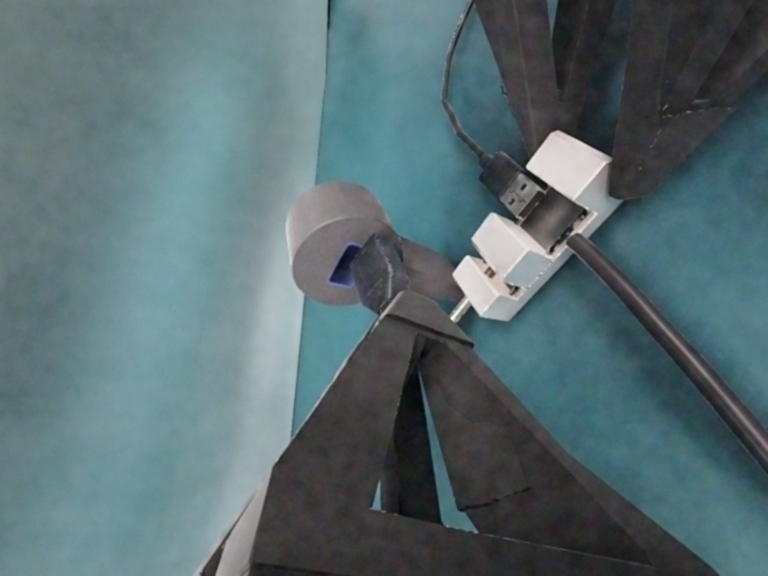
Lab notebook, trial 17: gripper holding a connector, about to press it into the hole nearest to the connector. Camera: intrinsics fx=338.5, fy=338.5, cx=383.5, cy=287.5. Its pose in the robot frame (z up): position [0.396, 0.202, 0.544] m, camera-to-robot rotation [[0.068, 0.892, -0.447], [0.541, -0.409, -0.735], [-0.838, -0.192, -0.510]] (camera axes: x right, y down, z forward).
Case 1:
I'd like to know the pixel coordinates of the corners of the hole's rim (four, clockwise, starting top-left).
(348, 243), (373, 251), (351, 286), (327, 281)
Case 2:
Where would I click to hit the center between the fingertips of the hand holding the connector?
(394, 313)
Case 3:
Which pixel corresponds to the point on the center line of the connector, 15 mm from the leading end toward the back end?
(379, 277)
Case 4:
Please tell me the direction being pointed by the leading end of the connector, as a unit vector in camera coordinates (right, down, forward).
[-0.26, -0.66, 0.71]
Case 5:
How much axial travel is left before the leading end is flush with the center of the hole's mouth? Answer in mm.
1.5 mm
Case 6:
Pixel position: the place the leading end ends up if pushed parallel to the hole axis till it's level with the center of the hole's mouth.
(369, 250)
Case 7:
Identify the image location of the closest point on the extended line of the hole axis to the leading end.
(350, 268)
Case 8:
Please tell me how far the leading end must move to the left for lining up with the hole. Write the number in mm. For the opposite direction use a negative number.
9.1
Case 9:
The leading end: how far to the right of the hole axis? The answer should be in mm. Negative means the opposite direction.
9.1
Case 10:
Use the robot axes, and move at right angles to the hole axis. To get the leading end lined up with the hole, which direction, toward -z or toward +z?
+z
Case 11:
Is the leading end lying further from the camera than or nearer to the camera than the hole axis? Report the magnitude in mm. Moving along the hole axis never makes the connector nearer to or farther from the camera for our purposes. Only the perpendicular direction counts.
4.3 mm nearer
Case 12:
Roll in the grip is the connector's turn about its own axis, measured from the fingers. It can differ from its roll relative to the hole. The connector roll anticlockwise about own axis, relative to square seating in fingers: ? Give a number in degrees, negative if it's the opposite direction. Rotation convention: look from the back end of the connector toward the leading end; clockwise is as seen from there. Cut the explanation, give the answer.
-11
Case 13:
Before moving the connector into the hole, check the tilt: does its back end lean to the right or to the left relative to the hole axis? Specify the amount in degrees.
1° left
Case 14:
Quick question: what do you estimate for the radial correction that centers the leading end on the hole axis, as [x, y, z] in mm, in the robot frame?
[3.6, -8.5, 3.8]
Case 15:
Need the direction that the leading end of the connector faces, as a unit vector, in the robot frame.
[-0.92, -0.39, -0.02]
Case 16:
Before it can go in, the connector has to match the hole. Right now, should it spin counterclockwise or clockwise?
counterclockwise
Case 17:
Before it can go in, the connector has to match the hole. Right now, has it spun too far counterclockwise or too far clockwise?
clockwise
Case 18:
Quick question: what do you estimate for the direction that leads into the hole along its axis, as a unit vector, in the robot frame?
[-0.92, -0.39, 0.00]
